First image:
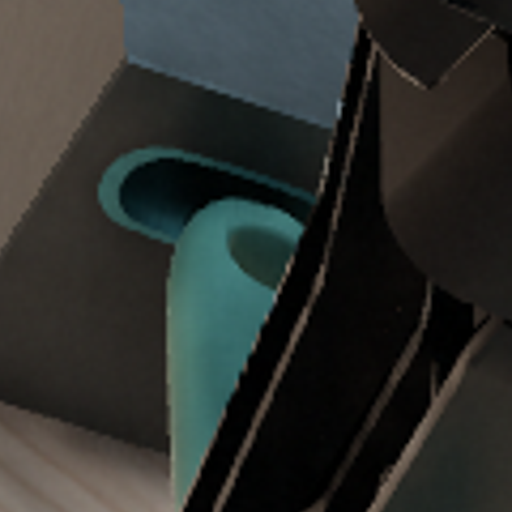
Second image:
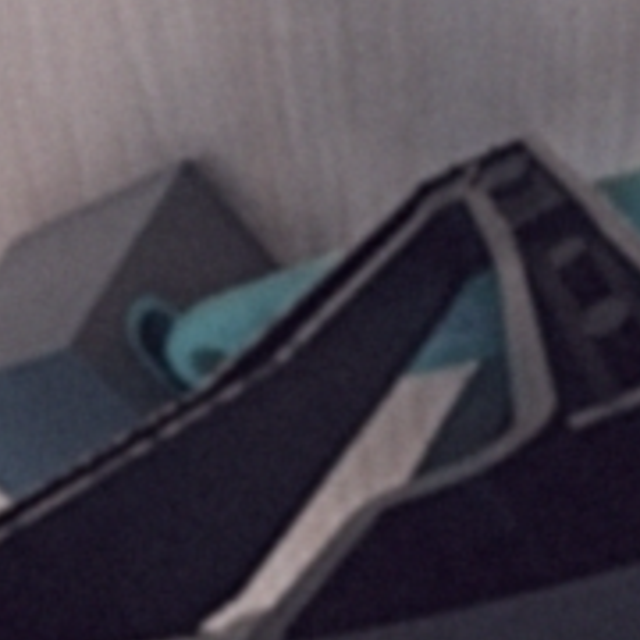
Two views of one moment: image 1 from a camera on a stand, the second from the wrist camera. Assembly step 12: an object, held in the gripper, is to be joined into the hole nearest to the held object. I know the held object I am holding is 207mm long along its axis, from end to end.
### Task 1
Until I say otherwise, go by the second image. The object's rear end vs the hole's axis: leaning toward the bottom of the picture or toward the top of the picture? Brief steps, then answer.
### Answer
Leading end at (183, 363)
30 mm back along its center line: (367, 317)
If it were straight, that would be at (367, 309)
The difference has a component of 7.3 px toward the bottom of the picture
At about 9.19 px/mm, that's 7.3 / 9.19 = 0.8 mm
Its rear end leans asin(0.8 / 30) = 2° that way, so its leading end points toward the top of the picture
Final answer: Down
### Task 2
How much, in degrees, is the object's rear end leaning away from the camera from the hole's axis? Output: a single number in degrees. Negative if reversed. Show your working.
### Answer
If it were straight, the object would be seen about 44° from end-on
It's seen about 43° from end-on
Its rear end leans 44 - 43 = 1° nearer to the camera, so its leading end points further from the camera
Final answer: -1
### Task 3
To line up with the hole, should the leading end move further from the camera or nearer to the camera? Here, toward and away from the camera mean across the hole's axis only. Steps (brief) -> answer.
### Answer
The second image: leading end at (183, 363), hole at (184, 362)
The first image: leading end at (249, 216), hole at (222, 212)
Let g be the gap along the axis, d the offset away from the second image's camera, and s the offset downward in the second image
s ≈ 0.2 mm
In the second image it looks -0.2 mm out along the axis: 0.69 g + 0.72 d = -0.2
In the first image it looks 2.0 mm across the axis (right is positive): -0.93 d - 0.37 s = 2.0
Solving: g = 2.0 mm, d = -2.2 mm
Final answer: Further
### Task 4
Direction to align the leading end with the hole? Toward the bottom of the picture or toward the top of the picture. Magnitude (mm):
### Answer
0.2 mm up
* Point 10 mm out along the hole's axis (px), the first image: (231, 296)
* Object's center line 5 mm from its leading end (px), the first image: (253, 257)
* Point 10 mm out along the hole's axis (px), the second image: (238, 346)
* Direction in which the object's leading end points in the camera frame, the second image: [-0.83, 0.32, 0.45]
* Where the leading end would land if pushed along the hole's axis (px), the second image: (173, 366)
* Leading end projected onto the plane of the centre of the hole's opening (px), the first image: (247, 200)
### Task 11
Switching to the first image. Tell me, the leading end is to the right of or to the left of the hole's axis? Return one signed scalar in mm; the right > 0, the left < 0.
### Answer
2.0
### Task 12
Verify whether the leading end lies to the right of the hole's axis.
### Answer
Yes
